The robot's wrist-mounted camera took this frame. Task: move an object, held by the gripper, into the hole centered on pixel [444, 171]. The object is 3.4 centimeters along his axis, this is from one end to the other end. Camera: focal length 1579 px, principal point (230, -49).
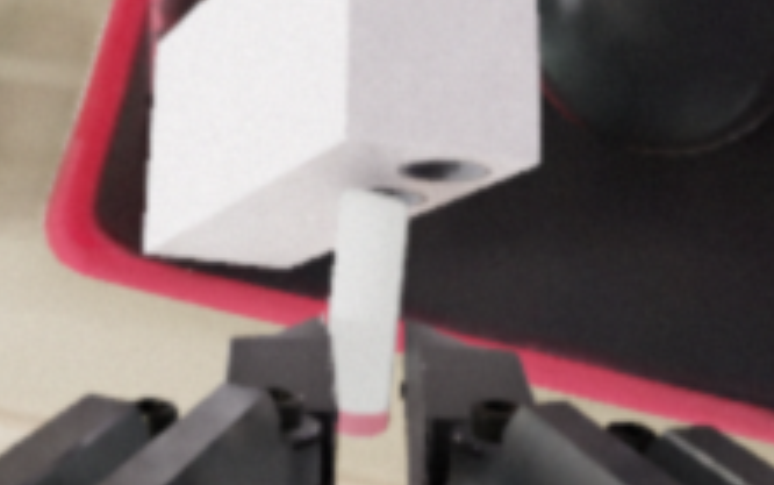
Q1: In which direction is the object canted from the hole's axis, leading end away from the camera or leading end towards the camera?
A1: Towards

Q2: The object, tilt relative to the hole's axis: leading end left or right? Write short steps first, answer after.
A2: Leading end at (375, 192)
30 mm back along its center line: (354, 403)
If it were straight, that would be at (372, 407)
The difference has a component of 19.9 px left
At about 7.15 px/mm, that's 19.9 / 7.15 = 2.8 mm
Its back end leans asin(2.8 / 30) = 5° that way, so its leading end points right
So: Right

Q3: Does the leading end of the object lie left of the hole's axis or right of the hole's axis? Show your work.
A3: Leading end at (375, 192), hole at (444, 171)
Gap along the axis ≈ 1.9 mm
Pushed straight in, it lands at (376, 179)
Its miss has a component of 67.8 px left
Scale that way ≈ 7.05 px/mm
Offset = 67.8 / 7.05 = 9.6 mm
So: Left
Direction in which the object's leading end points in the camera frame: [0.11, -0.99, 0.10]
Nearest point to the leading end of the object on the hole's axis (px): (444, 184)
